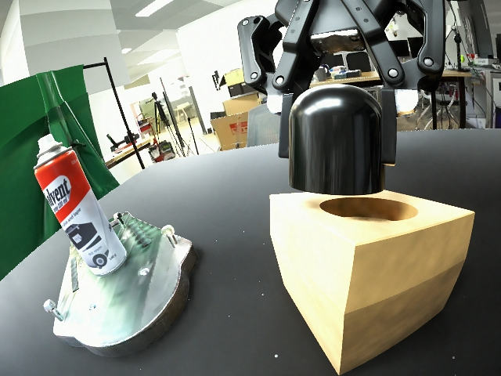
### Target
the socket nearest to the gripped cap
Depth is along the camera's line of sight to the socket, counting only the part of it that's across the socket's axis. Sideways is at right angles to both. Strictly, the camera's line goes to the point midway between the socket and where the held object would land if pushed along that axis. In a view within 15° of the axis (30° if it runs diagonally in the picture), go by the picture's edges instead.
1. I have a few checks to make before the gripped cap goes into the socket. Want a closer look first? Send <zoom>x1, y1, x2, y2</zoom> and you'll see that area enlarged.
<zoom>170, 0, 460, 290</zoom>
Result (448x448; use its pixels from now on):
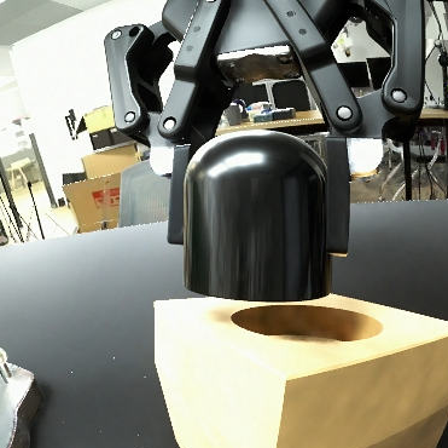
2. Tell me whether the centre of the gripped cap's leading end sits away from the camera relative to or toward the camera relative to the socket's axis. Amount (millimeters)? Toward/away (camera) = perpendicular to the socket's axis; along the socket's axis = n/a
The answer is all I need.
away, 0.9 mm
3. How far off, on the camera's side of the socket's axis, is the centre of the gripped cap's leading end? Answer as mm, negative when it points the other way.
-0.9
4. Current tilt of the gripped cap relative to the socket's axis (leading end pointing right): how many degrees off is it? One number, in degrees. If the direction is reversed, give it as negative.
-1
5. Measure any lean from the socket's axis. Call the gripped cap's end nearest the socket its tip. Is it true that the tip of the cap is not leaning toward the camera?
Yes
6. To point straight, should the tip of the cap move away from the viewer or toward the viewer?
toward
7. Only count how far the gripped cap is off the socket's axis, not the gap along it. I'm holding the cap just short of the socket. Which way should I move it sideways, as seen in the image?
Right.
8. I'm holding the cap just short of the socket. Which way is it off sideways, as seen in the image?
Left.
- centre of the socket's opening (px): (307, 319)
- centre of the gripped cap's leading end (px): (256, 285)
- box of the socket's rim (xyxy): [230, 304, 383, 342]
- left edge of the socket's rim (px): (231, 315)
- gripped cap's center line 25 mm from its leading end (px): (258, 214)
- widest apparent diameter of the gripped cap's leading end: 148 px
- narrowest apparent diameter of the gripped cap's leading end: 27 px
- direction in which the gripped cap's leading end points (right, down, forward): [0.02, 0.98, 0.19]
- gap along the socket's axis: 10.9 mm
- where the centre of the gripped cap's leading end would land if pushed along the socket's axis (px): (255, 316)
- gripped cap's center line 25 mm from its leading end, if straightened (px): (257, 214)
